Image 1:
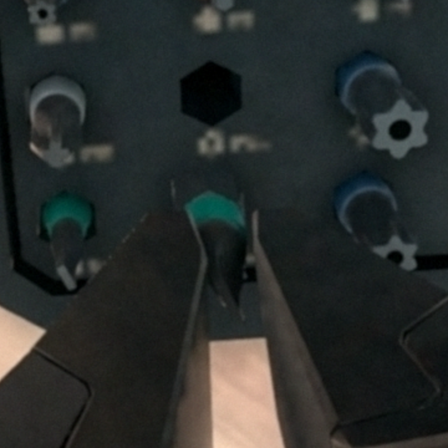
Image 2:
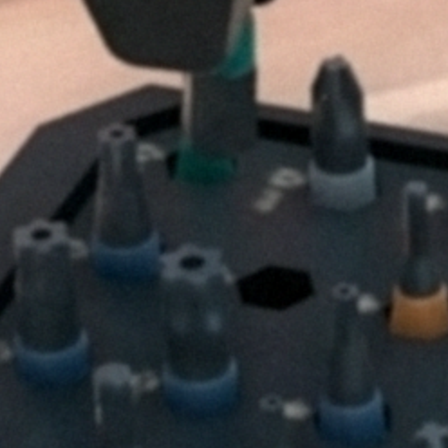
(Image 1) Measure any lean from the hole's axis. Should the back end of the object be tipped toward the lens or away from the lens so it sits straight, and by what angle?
Away from the lens, 4°

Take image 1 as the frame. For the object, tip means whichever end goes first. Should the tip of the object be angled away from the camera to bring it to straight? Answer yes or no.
no

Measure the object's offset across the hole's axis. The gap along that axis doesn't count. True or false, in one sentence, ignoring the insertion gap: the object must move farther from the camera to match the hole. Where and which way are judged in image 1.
False, it must not move farther from the camera.

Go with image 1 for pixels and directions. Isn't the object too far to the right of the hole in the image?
No

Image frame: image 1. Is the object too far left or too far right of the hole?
left

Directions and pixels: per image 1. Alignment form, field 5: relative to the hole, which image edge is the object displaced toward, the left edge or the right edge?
Left edge
